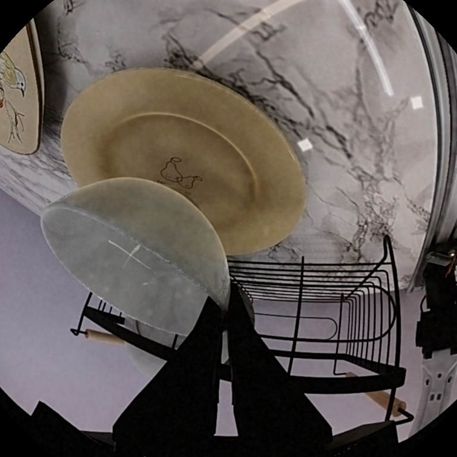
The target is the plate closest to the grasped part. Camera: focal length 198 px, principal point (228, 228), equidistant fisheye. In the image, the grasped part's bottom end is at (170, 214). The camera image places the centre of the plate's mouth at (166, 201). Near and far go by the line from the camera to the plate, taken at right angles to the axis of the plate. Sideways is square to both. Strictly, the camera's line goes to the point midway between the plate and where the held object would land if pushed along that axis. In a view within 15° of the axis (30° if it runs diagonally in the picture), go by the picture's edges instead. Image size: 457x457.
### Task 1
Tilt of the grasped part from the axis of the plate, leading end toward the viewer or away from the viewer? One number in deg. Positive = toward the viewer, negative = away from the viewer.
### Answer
-14
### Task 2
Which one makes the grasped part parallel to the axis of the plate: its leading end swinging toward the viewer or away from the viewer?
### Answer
Toward
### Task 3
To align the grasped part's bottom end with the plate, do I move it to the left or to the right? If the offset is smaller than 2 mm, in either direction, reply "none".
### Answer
Left
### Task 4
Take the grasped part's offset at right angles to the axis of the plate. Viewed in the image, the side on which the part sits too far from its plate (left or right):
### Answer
Right
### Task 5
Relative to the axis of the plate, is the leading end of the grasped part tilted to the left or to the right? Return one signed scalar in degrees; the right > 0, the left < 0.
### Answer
9
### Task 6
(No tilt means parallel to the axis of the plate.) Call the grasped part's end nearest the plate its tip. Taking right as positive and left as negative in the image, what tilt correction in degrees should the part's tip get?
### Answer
-9°
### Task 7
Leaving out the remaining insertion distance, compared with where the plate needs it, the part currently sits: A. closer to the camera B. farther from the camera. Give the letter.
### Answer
A
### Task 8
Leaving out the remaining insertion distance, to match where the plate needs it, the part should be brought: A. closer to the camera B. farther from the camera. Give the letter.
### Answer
B
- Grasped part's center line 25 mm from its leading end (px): (153, 239)
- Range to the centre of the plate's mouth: 15.4 cm
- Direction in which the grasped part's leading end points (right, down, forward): [0.22, -0.68, 0.70]
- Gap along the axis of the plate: 12.5 mm
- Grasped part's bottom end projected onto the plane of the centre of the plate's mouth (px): (175, 200)
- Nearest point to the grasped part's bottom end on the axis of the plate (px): (161, 215)
